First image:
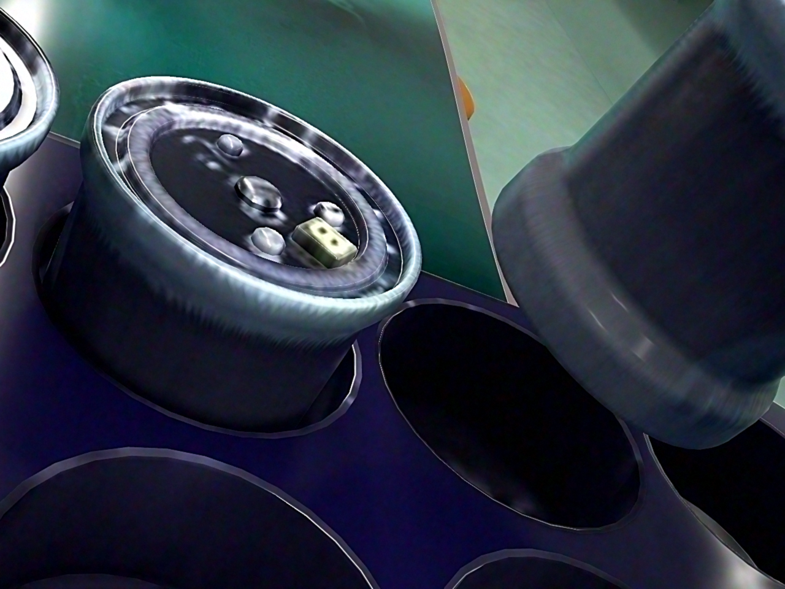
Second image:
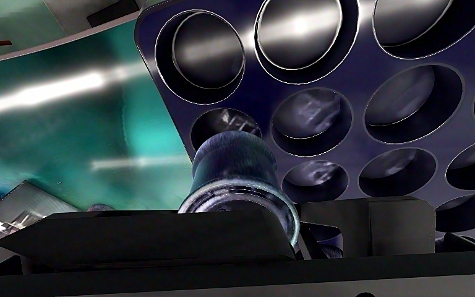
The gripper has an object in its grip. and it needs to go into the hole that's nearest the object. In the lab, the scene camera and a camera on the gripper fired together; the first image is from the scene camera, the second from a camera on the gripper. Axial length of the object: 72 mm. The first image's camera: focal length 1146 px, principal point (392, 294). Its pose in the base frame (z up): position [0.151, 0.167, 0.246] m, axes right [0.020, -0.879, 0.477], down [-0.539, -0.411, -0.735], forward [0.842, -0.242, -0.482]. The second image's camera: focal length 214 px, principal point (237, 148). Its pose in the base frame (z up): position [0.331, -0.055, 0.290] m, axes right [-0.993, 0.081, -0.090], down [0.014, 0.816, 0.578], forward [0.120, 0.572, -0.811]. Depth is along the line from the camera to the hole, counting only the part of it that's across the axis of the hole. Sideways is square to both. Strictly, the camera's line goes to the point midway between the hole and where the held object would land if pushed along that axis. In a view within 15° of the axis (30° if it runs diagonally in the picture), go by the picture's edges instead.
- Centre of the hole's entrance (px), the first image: (512, 406)
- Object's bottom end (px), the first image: (617, 308)
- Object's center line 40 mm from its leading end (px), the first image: (761, 187)
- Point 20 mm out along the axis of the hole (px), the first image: (557, 347)
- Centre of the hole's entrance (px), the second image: (226, 140)
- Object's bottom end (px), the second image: (234, 167)
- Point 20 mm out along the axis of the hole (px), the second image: (223, 152)
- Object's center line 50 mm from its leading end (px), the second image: (236, 207)
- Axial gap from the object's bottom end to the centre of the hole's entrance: 41.9 mm
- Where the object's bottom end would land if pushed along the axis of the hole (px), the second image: (238, 141)
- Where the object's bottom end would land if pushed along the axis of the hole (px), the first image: (513, 441)
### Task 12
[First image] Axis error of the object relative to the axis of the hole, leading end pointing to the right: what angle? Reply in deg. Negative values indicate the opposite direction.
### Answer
-11
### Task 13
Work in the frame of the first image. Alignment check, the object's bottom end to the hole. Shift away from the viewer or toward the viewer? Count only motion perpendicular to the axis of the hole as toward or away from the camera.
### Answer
Away
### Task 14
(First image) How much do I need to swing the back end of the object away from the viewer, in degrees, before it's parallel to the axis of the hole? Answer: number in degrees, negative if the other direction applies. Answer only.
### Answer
3
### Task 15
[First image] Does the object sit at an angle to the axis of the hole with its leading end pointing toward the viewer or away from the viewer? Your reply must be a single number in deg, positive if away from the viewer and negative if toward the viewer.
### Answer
3
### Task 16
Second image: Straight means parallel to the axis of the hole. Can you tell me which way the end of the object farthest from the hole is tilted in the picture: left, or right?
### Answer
Right
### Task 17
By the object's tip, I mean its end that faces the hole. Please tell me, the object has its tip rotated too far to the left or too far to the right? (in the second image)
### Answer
Too far to the left.
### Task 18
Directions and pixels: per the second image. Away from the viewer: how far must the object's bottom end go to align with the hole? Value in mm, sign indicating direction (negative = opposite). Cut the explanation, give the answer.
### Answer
2.6
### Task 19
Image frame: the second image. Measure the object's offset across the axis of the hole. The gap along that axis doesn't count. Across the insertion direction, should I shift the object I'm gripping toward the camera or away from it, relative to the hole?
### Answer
I should shift it away from the camera.
